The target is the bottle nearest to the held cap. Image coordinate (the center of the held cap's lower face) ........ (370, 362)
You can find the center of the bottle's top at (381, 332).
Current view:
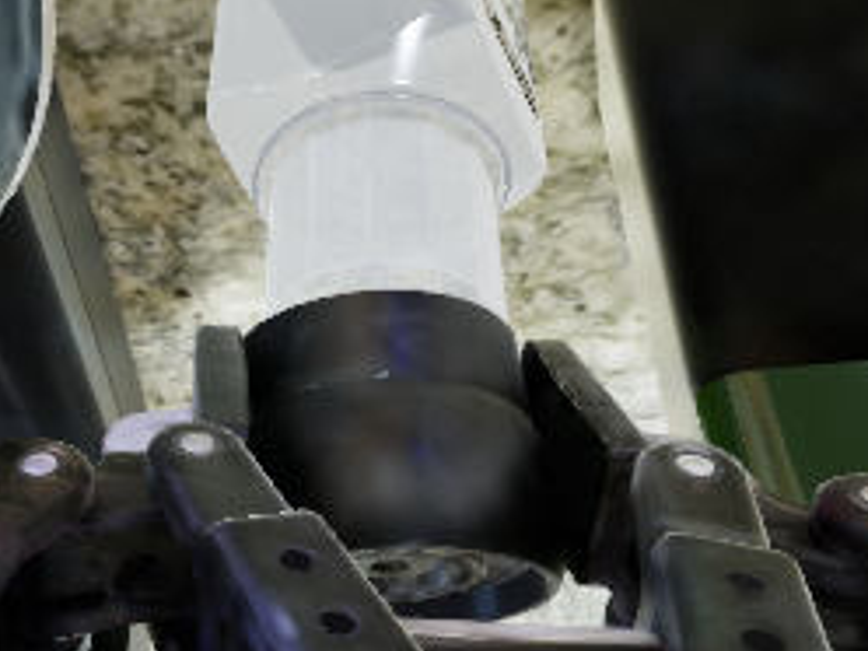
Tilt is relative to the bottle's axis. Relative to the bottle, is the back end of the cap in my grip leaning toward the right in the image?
Yes
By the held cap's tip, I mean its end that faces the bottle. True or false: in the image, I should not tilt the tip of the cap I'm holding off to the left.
True
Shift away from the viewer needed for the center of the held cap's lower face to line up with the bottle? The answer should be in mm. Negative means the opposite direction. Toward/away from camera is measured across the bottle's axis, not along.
2
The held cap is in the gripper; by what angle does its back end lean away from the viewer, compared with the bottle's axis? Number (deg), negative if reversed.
6
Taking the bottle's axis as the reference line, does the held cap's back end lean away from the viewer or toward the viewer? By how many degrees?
Away, 6 degrees
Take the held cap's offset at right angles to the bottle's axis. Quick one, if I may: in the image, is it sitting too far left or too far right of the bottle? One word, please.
left
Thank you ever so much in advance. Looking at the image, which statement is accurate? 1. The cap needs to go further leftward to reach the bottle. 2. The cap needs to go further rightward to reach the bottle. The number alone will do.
2
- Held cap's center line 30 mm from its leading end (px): (387, 536)
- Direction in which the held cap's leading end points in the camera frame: [0.02, -0.85, 0.52]
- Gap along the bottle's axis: 7 mm
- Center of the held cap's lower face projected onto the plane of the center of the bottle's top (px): (369, 327)
